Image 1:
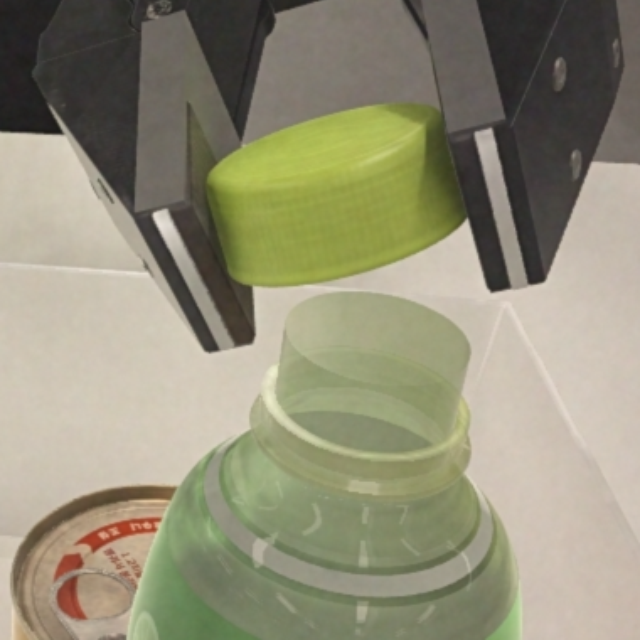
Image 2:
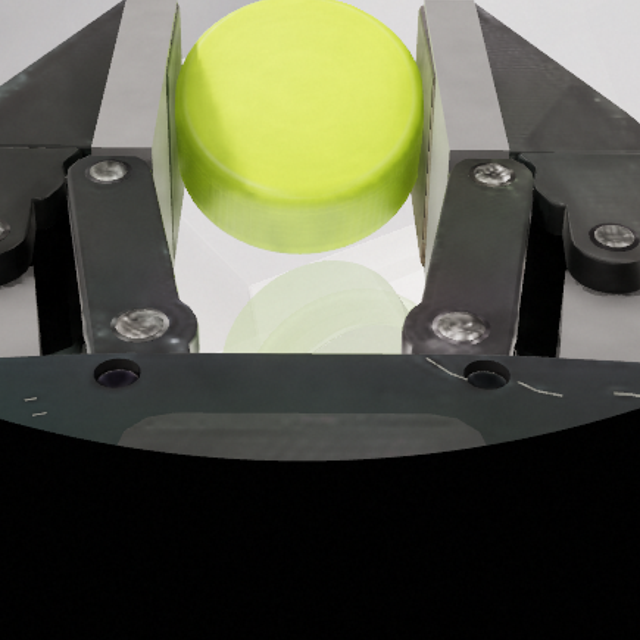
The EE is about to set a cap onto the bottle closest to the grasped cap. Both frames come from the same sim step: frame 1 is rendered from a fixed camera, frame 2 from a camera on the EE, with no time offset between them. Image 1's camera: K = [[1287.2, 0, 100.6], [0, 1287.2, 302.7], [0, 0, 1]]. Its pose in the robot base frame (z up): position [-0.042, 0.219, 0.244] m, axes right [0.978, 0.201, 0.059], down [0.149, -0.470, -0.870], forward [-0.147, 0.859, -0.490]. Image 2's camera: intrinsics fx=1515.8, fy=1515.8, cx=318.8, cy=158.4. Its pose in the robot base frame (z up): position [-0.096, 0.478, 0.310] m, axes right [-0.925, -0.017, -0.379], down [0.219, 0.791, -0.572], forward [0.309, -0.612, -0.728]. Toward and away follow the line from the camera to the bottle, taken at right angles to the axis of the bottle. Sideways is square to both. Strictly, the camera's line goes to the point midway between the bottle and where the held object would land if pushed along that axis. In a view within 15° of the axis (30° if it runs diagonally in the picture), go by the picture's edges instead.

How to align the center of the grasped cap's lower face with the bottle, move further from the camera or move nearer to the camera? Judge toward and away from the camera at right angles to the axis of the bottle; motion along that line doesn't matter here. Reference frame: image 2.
nearer
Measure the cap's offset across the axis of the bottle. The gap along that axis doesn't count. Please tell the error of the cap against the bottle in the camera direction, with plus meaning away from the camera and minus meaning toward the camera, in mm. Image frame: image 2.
+9.4 mm
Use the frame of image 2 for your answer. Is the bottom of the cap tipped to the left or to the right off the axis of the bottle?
left
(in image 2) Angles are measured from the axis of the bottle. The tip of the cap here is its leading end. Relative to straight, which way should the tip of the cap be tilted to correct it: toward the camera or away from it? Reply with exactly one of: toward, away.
toward
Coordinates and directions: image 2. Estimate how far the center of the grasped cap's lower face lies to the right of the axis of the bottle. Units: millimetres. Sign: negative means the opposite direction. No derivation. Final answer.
13.4
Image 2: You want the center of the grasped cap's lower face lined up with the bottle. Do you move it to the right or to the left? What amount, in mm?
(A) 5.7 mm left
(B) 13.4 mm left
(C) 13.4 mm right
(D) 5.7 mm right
B
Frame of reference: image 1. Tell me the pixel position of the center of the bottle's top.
x=376, y=335
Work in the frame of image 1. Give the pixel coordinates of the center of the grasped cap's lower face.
x=346, y=236
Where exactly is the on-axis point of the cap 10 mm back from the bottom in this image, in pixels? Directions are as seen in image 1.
x=325, y=159
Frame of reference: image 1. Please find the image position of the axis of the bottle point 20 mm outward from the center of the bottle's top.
x=401, y=205
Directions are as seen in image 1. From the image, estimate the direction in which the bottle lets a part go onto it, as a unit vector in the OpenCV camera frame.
[-0.06, 0.87, 0.49]
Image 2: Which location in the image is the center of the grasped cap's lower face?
x=299, y=146
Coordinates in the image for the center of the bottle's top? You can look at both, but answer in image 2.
x=311, y=345
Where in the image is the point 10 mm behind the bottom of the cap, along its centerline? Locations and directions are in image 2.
x=300, y=101
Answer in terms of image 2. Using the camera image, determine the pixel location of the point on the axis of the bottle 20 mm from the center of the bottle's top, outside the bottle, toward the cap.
x=247, y=264
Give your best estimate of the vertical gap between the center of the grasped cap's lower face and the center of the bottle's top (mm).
21.4 mm
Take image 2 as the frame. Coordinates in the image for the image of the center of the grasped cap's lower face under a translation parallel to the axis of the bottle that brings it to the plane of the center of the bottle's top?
x=361, y=239
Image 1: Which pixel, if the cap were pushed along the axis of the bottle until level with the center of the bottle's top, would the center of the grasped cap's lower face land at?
x=321, y=383
